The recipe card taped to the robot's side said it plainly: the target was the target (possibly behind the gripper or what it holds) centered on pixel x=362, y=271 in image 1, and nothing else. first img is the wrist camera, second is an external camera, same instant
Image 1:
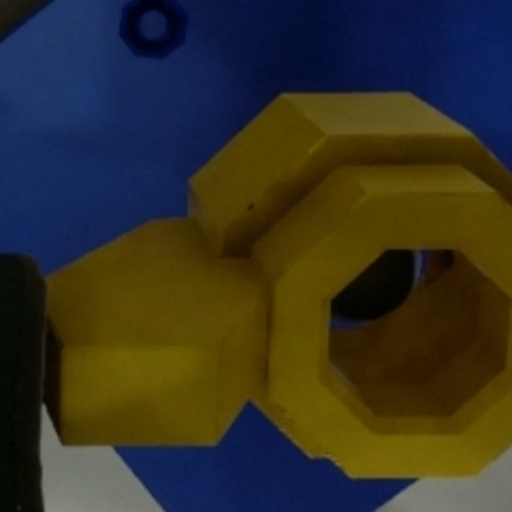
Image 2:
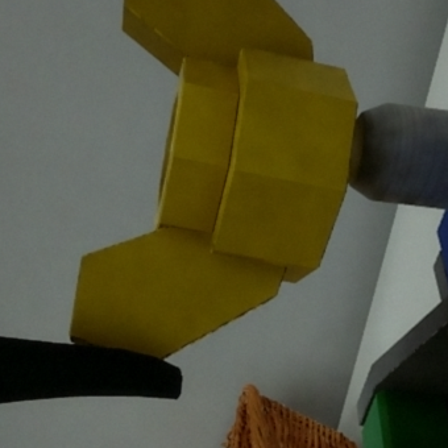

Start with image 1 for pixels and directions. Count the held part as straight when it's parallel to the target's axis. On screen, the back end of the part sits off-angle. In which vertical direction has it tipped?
Down

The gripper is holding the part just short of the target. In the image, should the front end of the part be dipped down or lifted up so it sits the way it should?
down

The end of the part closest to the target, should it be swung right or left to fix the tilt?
It should be swung right.

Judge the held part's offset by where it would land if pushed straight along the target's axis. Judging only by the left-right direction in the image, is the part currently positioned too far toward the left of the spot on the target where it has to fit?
Yes

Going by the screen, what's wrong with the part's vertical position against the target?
It's high
